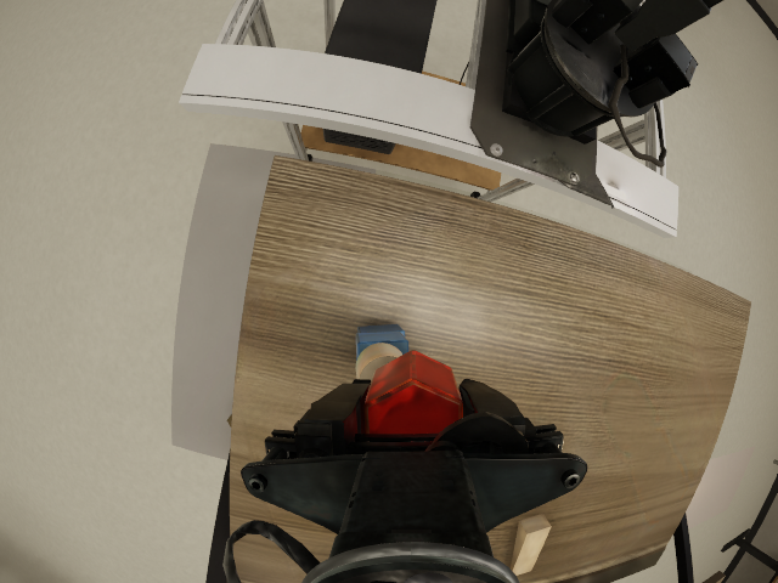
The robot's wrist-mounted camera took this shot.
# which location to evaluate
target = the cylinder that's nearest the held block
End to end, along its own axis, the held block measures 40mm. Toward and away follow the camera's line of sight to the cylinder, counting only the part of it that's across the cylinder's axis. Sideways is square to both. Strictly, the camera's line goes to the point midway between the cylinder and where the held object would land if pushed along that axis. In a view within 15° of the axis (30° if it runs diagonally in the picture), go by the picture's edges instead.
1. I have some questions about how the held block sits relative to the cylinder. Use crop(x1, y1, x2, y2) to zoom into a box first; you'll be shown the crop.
crop(300, 290, 490, 480)
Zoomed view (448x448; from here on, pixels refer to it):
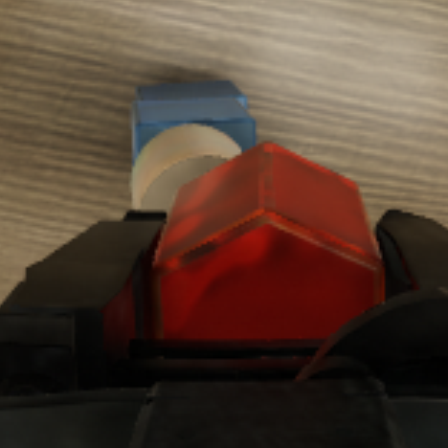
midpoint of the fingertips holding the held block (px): [269, 274]
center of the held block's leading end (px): [267, 232]
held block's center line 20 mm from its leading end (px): [267, 273]
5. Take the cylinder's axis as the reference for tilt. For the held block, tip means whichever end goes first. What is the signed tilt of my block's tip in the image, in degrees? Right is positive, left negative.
11.2°
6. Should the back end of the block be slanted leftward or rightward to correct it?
It should be slanted rightward.
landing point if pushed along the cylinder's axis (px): [262, 225]
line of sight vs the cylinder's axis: 20.1°
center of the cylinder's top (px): [206, 221]
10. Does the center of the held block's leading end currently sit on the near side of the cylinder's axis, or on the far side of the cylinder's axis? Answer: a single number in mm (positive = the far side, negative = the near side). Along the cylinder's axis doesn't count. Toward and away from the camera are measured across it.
6.4
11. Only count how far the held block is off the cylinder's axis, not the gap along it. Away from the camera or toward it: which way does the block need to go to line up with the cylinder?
toward
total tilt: 11.4°
